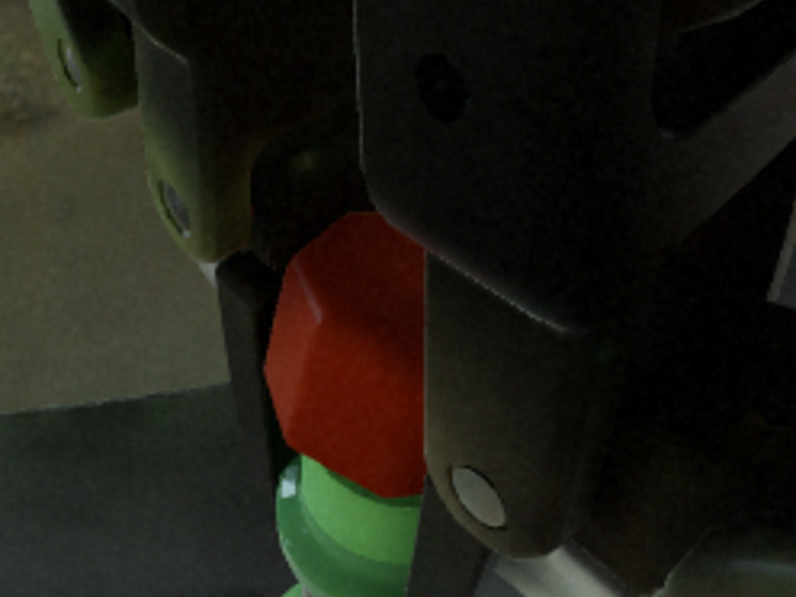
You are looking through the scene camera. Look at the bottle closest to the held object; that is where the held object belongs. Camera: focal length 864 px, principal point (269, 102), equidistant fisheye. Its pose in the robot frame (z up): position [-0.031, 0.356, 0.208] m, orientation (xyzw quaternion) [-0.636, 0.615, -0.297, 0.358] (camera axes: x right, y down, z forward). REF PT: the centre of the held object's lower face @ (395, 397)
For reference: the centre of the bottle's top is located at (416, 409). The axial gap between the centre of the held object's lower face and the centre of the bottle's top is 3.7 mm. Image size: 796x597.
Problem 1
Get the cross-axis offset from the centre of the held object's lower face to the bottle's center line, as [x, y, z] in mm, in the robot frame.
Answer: [1.1, -2.2, 0.0]

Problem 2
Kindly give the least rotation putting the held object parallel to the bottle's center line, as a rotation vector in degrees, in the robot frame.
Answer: [-12, -11, 0]

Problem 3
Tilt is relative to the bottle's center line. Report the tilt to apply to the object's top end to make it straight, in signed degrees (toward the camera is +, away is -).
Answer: +12°

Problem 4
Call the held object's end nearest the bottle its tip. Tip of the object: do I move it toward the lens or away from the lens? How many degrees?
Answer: Away from the lens, 12°

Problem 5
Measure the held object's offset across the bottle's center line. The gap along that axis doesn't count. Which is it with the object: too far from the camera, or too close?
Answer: Too close to the camera, 1.3 mm.

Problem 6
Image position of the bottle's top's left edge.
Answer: (301, 399)

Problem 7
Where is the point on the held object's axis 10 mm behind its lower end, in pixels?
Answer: (422, 312)

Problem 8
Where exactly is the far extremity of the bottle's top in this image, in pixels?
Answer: (422, 323)

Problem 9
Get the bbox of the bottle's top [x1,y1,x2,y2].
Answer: [302, 323, 529, 510]

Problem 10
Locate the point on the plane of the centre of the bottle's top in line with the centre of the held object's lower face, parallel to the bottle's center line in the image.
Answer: (393, 419)
